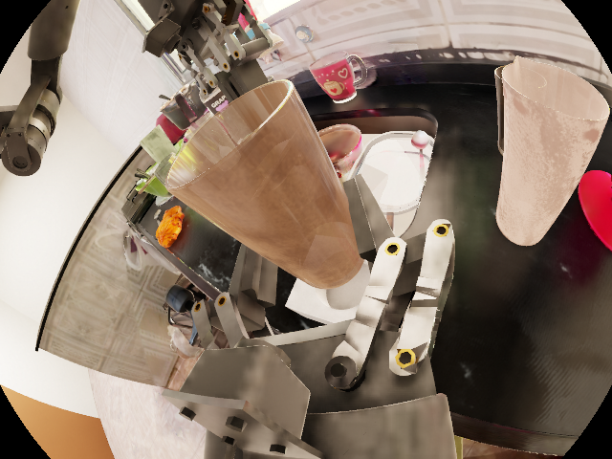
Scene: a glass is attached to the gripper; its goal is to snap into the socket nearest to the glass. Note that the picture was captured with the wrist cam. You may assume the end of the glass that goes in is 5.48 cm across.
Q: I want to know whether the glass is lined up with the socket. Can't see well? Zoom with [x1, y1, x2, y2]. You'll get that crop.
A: [150, 100, 420, 370]
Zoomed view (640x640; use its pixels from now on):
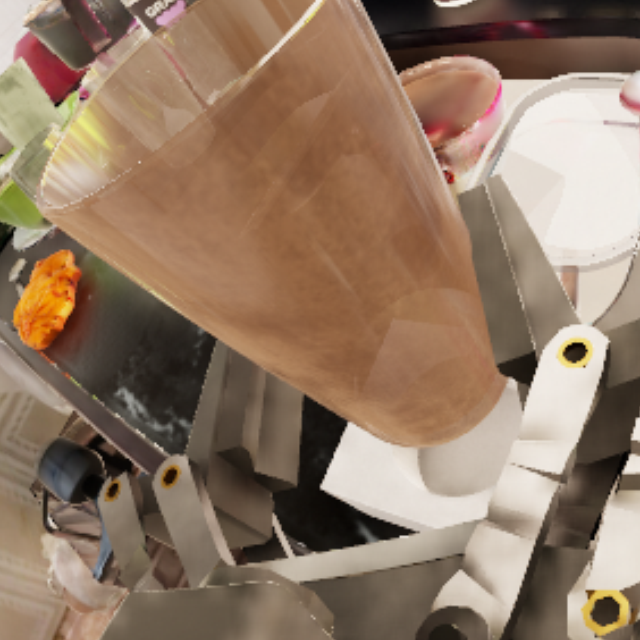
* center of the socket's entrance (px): (460, 422)
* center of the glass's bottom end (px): (430, 368)
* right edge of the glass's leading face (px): (512, 346)
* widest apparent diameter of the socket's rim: 154 px
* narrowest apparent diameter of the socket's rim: 132 px
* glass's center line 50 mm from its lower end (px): (347, 271)
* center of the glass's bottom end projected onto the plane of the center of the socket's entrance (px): (476, 425)
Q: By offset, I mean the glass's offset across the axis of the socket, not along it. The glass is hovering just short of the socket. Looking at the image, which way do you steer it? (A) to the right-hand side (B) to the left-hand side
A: B
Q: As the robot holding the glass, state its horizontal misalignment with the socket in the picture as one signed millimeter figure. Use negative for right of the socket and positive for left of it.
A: -6 mm
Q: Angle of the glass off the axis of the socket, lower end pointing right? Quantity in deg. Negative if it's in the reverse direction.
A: 1
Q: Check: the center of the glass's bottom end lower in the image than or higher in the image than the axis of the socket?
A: lower
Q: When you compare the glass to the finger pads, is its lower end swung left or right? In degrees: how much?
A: 0°
